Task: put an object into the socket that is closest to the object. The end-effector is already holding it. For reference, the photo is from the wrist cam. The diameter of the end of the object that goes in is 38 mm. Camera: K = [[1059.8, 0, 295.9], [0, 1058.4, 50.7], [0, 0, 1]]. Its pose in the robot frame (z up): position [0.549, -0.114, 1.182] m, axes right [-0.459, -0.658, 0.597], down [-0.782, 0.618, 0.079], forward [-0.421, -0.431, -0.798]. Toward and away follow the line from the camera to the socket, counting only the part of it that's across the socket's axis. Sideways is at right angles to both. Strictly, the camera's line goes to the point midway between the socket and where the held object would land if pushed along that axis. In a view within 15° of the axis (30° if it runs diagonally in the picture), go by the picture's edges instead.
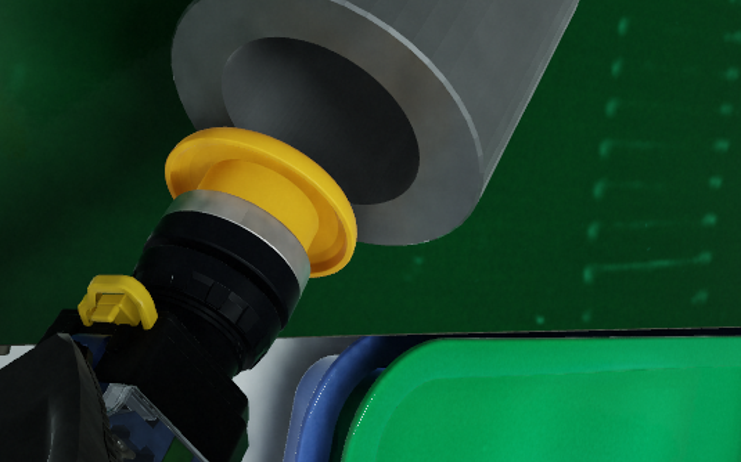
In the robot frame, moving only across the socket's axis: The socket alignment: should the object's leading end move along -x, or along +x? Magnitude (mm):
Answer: 10.6 mm +x

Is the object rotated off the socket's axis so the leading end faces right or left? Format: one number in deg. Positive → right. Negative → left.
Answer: -5.1

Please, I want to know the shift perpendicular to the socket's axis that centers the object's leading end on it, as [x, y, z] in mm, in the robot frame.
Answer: [10.6, -4.2, 14.6]

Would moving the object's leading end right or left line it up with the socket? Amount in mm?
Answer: 0.7 mm right

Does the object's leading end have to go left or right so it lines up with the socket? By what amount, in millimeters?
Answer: 0.7 mm right

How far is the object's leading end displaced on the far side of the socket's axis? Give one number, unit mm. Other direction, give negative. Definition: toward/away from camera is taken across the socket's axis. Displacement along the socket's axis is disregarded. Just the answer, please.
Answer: +18.5

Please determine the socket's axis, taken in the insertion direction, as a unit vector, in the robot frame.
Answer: [0.00, -0.96, -0.28]

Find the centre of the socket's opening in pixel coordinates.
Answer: [316, 124]

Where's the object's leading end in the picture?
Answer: [268, 188]

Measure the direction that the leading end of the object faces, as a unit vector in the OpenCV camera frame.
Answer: [0.39, -0.67, 0.63]

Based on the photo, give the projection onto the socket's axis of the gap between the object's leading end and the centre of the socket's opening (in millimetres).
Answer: 4.6

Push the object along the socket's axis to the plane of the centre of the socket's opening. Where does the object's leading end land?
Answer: [280, 171]

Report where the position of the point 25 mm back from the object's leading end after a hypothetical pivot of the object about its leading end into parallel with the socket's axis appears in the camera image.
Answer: [197, 290]
